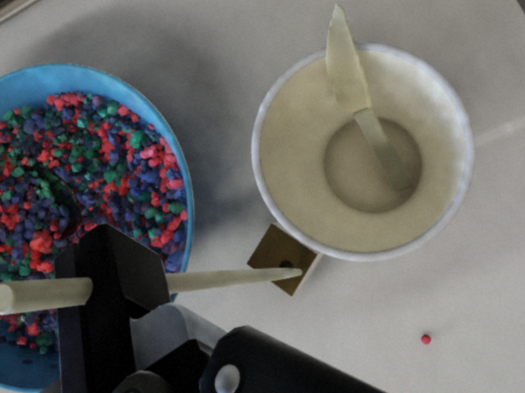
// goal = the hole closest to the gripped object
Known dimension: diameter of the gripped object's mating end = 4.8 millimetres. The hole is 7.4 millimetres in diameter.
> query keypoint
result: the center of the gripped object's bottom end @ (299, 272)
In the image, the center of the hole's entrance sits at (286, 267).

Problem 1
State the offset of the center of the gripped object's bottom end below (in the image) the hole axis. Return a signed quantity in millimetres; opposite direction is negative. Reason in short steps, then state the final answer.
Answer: Leading end at (299, 272), hole at (286, 267)
Gap along the axis ≈ 3.3 mm
Pushed straight in, it lands at (300, 271)
Its miss has a component of 3.2 px toward the bottom of the picture
Scale that way ≈ 2.01 px/mm
Offset = 3.2 / 2.01 = 1.6 mm
So: 1.6
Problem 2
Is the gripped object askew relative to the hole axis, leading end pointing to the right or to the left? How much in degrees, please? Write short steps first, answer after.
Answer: Leading end at (299, 272)
50 mm back along its center line: (273, 274)
If it were straight, that would be at (280, 285)
The difference has a component of 6.8 px to the left
At about 2.28 px/mm, that's 6.8 / 2.28 = 3.0 mm
Its rear end leans asin(3.0 / 50) = 3° that way, so its leading end points to the right
So: 3° right
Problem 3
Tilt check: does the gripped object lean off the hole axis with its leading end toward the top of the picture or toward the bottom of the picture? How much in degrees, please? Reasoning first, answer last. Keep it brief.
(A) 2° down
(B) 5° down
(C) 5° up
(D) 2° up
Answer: Leading end at (299, 272)
50 mm back along its center line: (273, 274)
If it were straight, that would be at (280, 285)
The difference has a component of 10.8 px toward the top of the picture
At about 2.43 px/mm, that's 10.8 / 2.43 = 4.4 mm
Its rear end leans asin(4.4 / 50) = 5° that way, so its leading end points toward the bottom of the picture
So: B
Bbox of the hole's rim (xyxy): [279, 260, 293, 275]
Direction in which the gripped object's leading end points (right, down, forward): [0.30, 0.27, 0.92]
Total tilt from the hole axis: 6°
